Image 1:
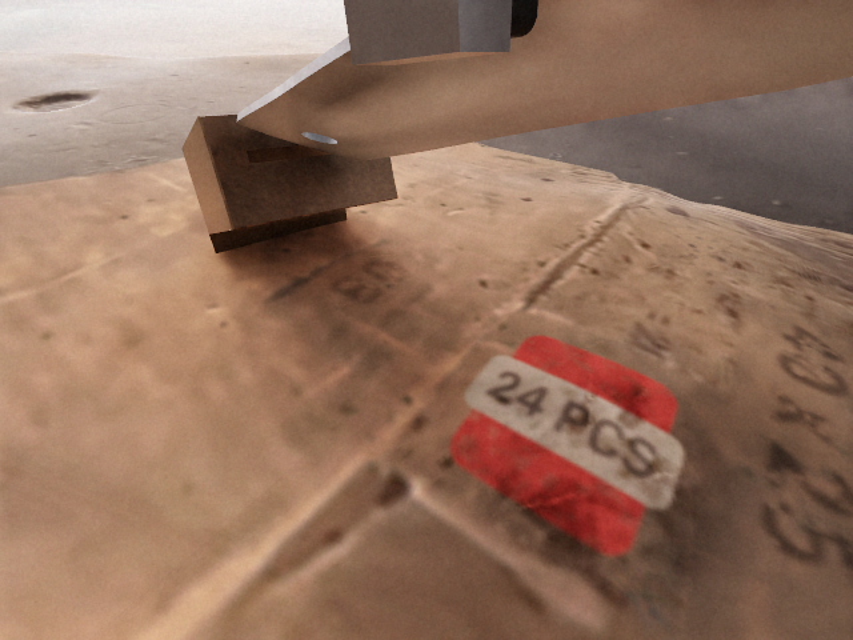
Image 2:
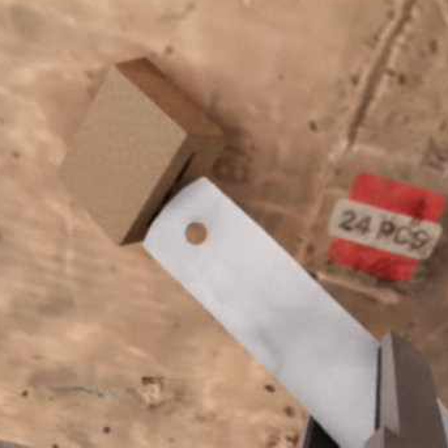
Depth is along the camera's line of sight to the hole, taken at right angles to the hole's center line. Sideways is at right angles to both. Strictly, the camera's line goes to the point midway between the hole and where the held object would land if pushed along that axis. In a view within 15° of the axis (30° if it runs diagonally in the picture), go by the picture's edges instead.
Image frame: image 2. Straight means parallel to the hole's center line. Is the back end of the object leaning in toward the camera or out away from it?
away
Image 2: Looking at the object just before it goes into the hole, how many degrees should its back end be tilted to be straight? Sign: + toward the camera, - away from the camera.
+5.2°
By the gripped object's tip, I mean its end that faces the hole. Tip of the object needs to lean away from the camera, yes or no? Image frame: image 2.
Yes
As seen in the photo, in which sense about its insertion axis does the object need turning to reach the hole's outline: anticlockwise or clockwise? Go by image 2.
anticlockwise
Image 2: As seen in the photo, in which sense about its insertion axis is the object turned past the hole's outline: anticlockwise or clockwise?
clockwise
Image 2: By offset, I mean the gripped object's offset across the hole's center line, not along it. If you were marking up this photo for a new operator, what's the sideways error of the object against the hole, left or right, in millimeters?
Left, 3.9 mm
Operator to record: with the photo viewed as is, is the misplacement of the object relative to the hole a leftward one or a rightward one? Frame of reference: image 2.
Leftward
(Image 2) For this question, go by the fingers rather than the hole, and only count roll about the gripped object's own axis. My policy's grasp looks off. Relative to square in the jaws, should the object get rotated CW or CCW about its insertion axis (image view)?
CCW
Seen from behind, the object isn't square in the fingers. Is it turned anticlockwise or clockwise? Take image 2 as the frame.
clockwise
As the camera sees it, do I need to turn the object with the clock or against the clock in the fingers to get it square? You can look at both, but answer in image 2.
against
